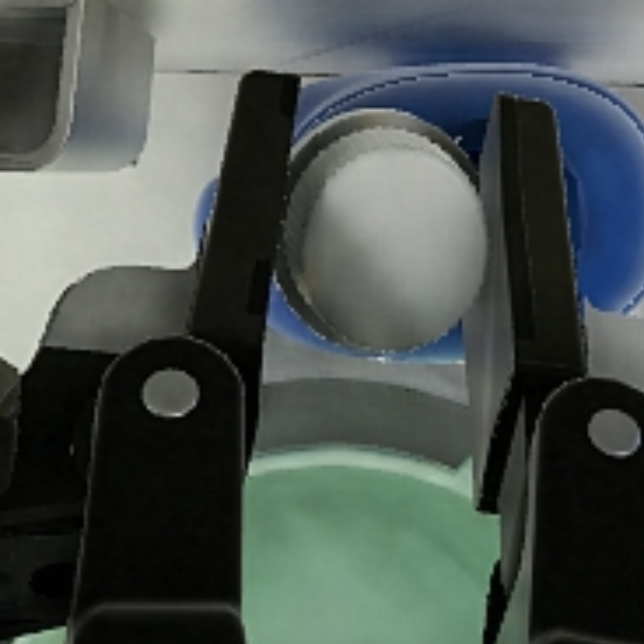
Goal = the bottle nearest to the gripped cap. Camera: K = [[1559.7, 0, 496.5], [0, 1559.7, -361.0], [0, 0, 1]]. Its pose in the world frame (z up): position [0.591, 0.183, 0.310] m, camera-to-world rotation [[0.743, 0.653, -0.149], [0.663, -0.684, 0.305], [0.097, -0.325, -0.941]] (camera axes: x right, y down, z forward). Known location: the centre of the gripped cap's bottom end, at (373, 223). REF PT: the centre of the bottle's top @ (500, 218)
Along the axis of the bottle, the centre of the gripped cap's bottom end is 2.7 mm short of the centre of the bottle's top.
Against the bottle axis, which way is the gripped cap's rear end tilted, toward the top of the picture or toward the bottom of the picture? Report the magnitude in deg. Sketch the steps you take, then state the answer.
Leading end at (373, 223)
20 mm back along its center line: (389, 240)
If it were straight, that would be at (378, 228)
The difference has a component of 12.0 px toward the bottom of the picture
At about 10.45 px/mm, that's 12.0 / 10.45 = 1.1 mm
Its rear end leans asin(1.1 / 20) = 3° that way, so its leading end points toward the top of the picture
Answer: 3 degrees down
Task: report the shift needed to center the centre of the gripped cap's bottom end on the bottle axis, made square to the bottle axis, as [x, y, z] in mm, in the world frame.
[10.8, 10.2, 0.0]
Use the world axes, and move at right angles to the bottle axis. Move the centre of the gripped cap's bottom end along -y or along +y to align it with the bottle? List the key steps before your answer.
Move right ≈ 14.9 mm, along [0.75, 0.67, 0.00]
Move toward the bottom of the picture ≈ -0.5 mm, along [0.67, -0.75, 0.00]
y: 14.9 × 0.67 + -0.5 × -0.75 = 10.4 mm
Answer: +y
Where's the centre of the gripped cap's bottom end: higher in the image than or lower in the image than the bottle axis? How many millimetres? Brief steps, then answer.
Leading end at (373, 223), bottle at (500, 218)
Gap along the axis ≈ 2.7 mm
Pushed straight on, it lands at (373, 222)
Its miss has a component of 4.2 px toward the bottom of the picture
Scale that way ≈ 9.15 px/mm
Offset = 4.2 / 9.15 = 0.5 mm
Answer: 0.5 mm lower
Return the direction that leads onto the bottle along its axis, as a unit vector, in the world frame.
[0.00, 0.00, -1.00]
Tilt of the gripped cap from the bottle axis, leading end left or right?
left
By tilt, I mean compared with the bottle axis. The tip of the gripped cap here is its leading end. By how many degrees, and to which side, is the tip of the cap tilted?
4° to the left
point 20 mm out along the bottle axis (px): (519, 222)
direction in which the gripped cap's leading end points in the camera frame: [-0.16, 0.27, 0.95]
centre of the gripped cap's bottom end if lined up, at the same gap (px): (502, 219)
